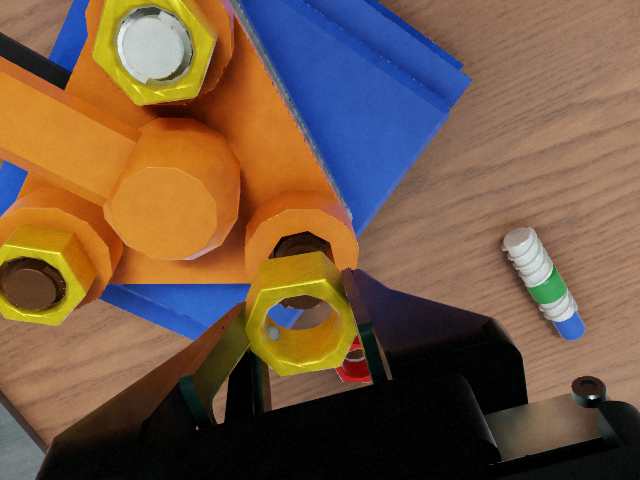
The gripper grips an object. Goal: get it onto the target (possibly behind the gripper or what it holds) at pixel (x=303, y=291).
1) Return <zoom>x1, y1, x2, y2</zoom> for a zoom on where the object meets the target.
<zoom>200, 180, 430, 410</zoom>
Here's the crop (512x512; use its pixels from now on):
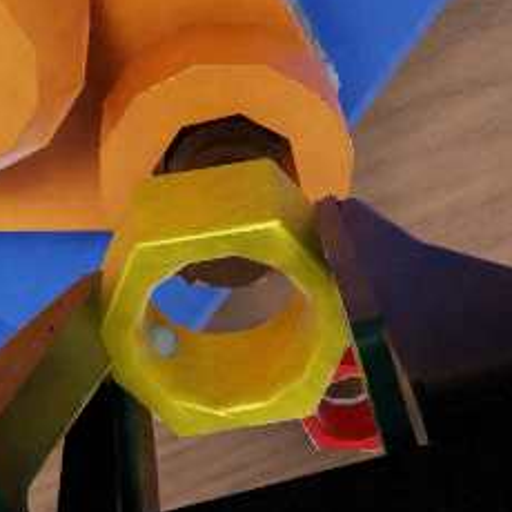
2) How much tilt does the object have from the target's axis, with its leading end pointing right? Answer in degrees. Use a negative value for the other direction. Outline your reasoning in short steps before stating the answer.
Leading end at x=221, y=263
10 mm back along its center line: x=224, y=307
If it were straight, that would be at x=225, y=307
The difference has a component of 0.9 px left
At about 7.99 px/mm, that's 0.9 / 7.99 = 0.1 mm
Its back end leans asin(0.1 / 10) = 1° that way, so its leading end points right
=> +1
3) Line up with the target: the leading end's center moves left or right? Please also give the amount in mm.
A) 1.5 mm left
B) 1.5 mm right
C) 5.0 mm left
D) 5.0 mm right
B
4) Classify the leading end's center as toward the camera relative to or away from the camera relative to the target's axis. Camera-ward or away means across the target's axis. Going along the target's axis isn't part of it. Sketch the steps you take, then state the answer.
Leading end at x=221, y=263, target at x=231, y=247
Gap along the axis ≈ 24.5 mm
Pushed straight on, it lands at x=213, y=172
Its miss has a component of 75.8 px toward the camera
Scale that way ≈ 5.62 px/mm
Offset = 75.8 / 5.62 = 13.5 mm
=> Toward
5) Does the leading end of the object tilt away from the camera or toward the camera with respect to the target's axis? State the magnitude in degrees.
1° away
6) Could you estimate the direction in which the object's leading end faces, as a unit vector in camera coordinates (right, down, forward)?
[-0.07, -0.45, 0.89]
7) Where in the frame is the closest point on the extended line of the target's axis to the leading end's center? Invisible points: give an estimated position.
x=241, y=343
